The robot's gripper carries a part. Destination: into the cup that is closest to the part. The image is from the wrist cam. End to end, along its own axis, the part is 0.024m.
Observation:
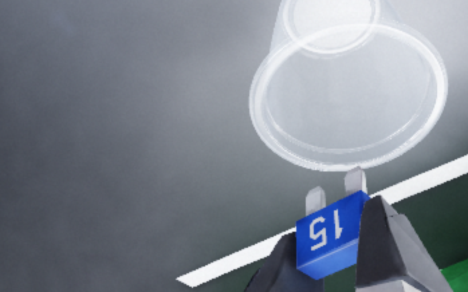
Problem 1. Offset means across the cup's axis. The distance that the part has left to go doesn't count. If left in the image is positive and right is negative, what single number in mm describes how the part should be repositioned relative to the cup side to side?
-6.3 mm
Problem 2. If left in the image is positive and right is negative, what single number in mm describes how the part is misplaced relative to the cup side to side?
+6.3 mm
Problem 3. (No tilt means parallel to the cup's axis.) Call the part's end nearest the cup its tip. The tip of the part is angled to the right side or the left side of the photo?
It is angled to the right side.
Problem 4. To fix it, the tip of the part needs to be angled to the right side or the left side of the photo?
It needs to be angled to the left side.
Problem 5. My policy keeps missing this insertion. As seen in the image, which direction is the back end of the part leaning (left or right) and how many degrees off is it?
Left, 4 degrees
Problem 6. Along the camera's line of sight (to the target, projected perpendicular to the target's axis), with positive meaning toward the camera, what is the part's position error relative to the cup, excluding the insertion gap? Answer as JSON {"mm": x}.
{"mm": -22.1}
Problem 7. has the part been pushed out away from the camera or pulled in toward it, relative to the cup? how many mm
pushed out away from the camera, 22.1 mm
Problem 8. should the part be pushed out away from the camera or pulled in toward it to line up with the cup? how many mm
pulled in toward the camera, 22.1 mm
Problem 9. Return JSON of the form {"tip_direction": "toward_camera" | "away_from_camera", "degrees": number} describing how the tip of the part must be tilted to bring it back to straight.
{"tip_direction": "away_from_camera", "degrees": 2}
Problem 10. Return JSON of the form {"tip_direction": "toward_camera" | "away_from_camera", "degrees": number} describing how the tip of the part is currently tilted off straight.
{"tip_direction": "toward_camera", "degrees": 2}
